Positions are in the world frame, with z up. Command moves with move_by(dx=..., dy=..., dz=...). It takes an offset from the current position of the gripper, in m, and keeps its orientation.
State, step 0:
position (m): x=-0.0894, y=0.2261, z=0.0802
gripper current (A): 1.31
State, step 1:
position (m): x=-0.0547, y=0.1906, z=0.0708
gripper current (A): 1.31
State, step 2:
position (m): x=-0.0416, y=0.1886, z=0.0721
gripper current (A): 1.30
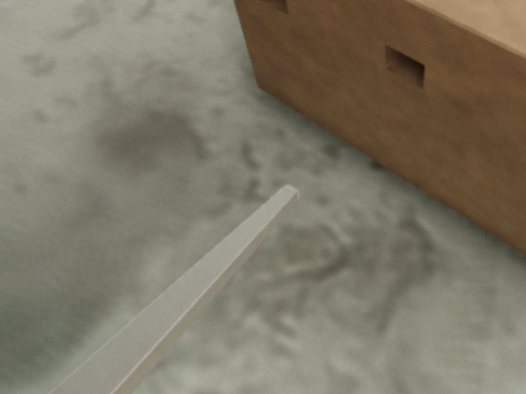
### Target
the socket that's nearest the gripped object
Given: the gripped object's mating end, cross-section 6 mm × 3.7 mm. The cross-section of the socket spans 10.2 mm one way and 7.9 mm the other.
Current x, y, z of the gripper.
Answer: x=-0.0416, y=0.1886, z=0.0721
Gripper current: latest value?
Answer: 1.30 A
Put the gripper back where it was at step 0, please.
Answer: move_by(dx=-0.0478, dy=0.0375, dz=0.0081)
